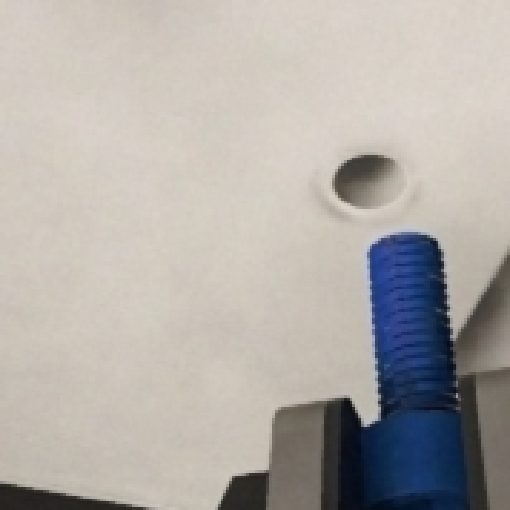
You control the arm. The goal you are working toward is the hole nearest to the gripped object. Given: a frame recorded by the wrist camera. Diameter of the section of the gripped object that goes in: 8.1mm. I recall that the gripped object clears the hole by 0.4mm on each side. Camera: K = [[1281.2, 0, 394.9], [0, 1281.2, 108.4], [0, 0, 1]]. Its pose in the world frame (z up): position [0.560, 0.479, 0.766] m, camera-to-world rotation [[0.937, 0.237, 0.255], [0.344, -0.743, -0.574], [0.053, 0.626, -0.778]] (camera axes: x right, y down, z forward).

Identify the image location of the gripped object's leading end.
[404, 250]
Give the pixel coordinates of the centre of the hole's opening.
[370, 183]
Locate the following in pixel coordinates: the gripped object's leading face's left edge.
[367, 253]
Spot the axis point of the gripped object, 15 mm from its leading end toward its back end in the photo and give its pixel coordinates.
[417, 382]
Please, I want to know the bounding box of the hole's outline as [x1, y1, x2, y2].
[334, 155, 406, 209]
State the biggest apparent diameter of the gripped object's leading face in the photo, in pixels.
75
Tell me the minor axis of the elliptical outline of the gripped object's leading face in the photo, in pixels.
33
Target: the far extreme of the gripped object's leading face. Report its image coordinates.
[405, 266]
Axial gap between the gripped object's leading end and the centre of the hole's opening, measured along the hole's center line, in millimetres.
20.2 mm
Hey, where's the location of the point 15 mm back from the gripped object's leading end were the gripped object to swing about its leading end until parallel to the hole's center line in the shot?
[413, 357]
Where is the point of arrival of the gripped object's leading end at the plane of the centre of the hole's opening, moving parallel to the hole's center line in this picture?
[395, 130]
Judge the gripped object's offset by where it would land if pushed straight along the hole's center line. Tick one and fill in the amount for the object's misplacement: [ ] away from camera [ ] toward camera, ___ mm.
Toward camera, 8.2 mm
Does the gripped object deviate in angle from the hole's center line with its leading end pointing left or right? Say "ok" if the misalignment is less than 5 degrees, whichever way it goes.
ok
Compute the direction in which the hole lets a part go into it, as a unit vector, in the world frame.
[0.00, 0.00, -1.00]
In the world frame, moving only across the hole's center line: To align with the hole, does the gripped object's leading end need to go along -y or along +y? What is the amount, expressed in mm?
8.9 mm -y
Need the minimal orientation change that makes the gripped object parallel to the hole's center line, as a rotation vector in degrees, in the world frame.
[-17, -8, 0]
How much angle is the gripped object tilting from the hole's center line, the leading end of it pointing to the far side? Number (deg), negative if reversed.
-19
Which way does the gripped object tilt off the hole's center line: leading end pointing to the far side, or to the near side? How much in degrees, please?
19 degrees to the near side
